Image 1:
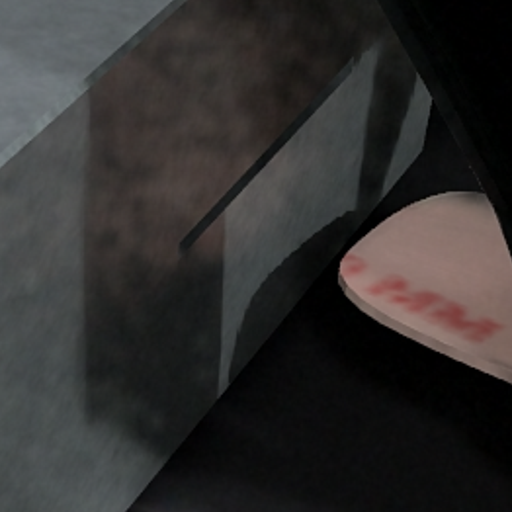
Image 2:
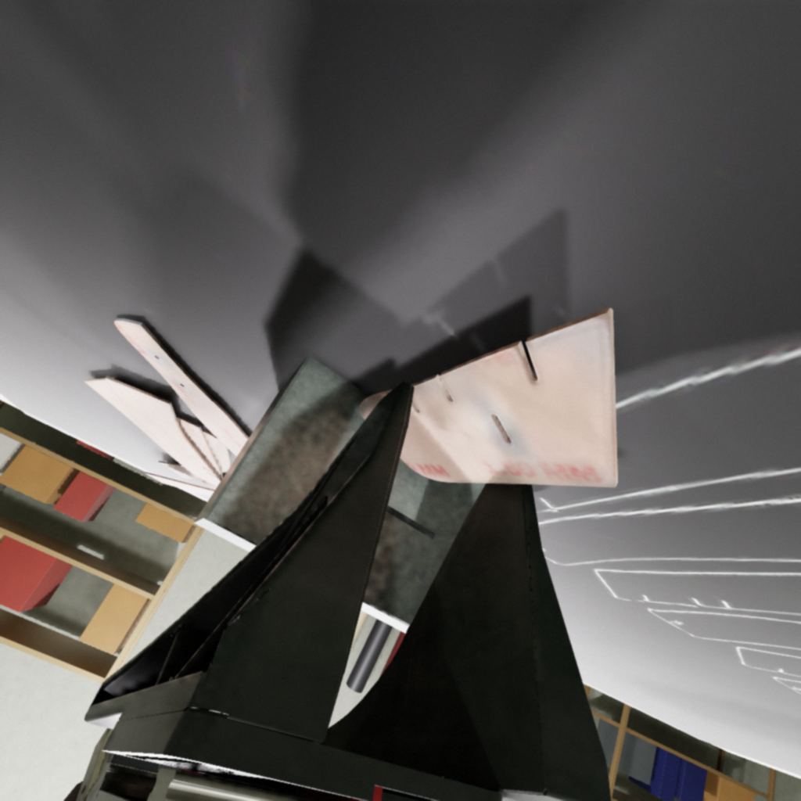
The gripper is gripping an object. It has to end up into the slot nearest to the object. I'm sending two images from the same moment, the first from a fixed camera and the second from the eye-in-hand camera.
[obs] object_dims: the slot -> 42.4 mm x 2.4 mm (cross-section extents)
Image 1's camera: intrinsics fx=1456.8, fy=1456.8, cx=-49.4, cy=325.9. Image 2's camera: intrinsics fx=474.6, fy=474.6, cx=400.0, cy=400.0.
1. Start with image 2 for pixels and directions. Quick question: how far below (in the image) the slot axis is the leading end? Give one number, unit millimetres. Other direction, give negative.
-23
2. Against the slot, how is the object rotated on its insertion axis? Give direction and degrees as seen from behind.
Clockwise 12.4°
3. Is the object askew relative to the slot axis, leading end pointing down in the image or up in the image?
Up
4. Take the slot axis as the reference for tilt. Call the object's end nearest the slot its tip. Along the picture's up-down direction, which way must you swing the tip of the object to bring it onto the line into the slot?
Downward
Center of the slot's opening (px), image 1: [271, 151]
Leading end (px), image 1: [374, 232]
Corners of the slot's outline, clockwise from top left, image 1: [353, 56], [351, 72], [178, 259], [178, 243]
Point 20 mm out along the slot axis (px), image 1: [433, 209]
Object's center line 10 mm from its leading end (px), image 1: [448, 258]
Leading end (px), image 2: [389, 445]
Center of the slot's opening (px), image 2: [389, 510]
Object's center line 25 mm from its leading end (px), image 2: [422, 437]
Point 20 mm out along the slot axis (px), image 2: [414, 506]
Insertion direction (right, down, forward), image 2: [-0.44, 0.25, 0.86]
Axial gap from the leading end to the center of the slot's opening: 9 mm
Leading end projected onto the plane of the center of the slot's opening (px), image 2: [379, 449]
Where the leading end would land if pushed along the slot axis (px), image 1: [310, 208]
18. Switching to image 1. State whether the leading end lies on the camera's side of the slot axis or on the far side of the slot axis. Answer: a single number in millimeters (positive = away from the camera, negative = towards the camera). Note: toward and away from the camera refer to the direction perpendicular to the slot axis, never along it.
23
